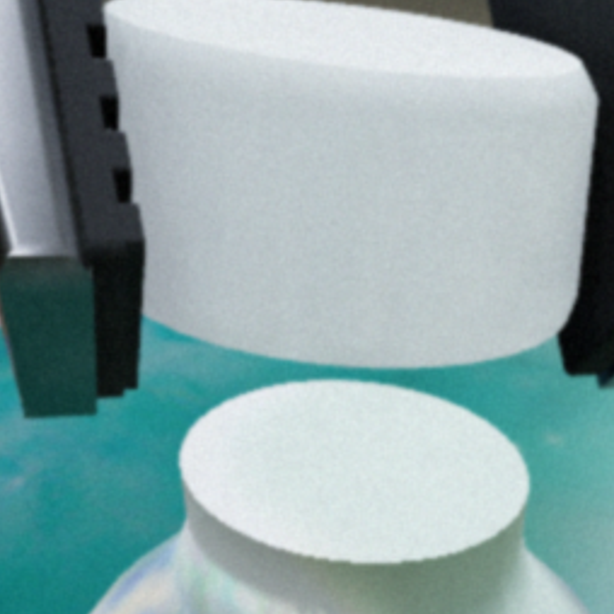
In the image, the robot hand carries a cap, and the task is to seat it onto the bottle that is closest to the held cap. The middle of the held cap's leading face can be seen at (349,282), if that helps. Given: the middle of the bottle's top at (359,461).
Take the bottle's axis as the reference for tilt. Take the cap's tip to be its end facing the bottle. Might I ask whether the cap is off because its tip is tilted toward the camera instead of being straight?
Yes
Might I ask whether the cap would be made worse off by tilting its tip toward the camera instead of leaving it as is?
Yes
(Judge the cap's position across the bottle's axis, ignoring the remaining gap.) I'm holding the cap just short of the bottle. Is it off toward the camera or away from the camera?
It's off away from the camera.
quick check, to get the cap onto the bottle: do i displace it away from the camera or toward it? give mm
toward the camera, 1.6 mm
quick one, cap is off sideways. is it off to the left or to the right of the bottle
to the left
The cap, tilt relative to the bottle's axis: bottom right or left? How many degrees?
right, 1 degree
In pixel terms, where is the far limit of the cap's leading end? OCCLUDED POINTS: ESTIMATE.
(353,221)
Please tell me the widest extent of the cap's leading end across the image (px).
467 px
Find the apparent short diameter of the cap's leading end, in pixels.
146 px
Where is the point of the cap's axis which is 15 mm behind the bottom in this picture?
(352,64)
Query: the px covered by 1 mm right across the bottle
11.6
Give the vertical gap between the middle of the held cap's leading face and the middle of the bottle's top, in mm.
14.9 mm
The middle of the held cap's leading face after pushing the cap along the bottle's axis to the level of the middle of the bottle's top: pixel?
(343,450)
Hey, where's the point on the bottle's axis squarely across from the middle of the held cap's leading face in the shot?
(367,293)
